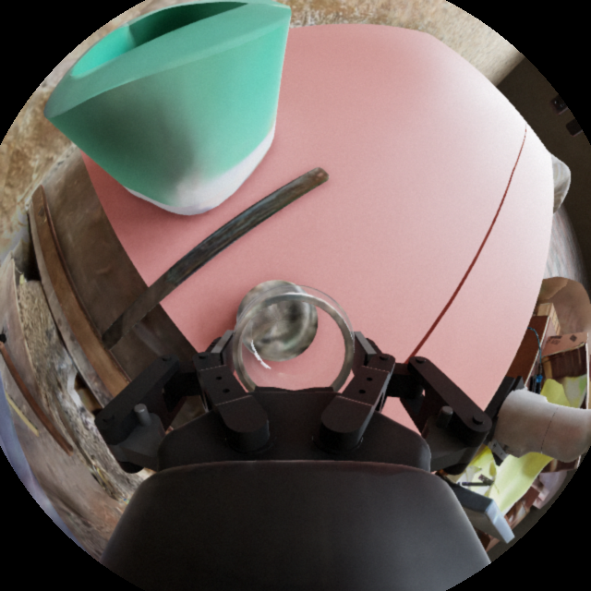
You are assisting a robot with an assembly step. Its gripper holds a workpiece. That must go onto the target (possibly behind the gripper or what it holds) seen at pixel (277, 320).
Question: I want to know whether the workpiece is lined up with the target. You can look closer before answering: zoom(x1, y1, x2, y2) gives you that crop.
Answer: zoom(200, 270, 350, 420)
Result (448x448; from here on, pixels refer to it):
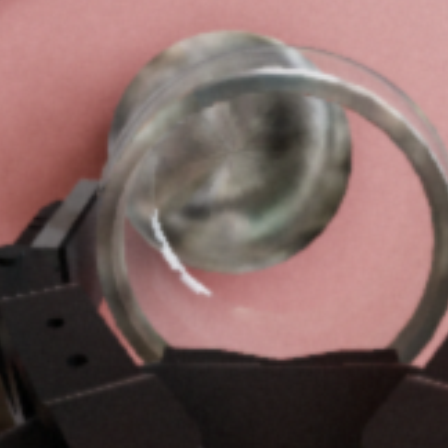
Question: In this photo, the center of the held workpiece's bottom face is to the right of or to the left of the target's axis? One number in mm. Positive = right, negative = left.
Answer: +13.0
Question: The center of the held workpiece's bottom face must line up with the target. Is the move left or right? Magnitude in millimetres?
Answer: 13.0 mm left
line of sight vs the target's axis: 2°
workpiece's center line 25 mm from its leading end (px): (279, 212)
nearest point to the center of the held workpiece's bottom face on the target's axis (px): (231, 152)
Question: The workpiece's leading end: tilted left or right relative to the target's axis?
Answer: right
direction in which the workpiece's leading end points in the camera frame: [0.01, -0.02, 1.00]
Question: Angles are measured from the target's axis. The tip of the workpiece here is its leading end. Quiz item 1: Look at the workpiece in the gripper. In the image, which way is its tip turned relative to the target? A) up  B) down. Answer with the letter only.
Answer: A
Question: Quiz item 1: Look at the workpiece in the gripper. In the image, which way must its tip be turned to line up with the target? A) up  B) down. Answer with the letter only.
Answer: B
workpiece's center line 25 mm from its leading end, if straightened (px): (292, 200)
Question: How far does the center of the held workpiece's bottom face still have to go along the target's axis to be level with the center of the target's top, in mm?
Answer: Can't tell exactly when looking along the axis: roughly 0 to 12 mm. A look from the side would settle it.
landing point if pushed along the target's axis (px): (278, 191)
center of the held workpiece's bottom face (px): (281, 192)
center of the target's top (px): (230, 151)
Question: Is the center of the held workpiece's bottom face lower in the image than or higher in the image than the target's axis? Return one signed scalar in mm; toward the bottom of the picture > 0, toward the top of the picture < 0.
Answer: +10.9
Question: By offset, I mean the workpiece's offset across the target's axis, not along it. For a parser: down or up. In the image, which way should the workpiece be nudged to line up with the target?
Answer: up
